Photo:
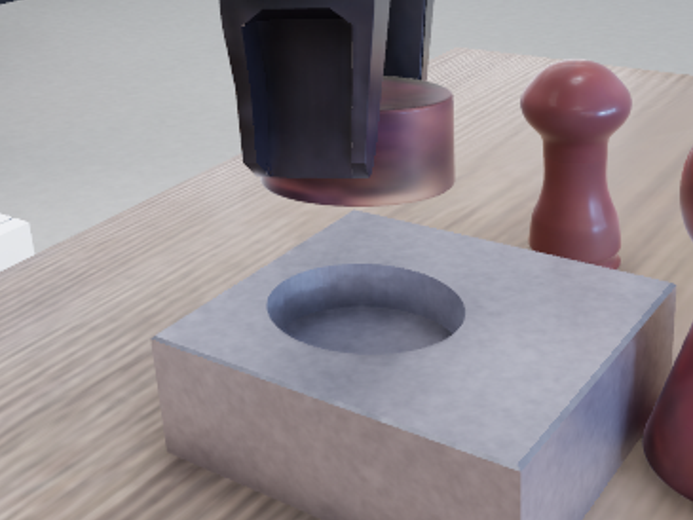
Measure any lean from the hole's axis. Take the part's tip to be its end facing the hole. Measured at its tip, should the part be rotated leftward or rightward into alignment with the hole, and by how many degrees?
Rightward, 2°
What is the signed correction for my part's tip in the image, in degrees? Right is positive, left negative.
2°
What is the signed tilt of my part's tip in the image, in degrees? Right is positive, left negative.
-2°
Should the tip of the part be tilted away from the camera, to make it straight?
Yes
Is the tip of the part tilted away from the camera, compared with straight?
No
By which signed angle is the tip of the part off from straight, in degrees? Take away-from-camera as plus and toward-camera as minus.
-6°
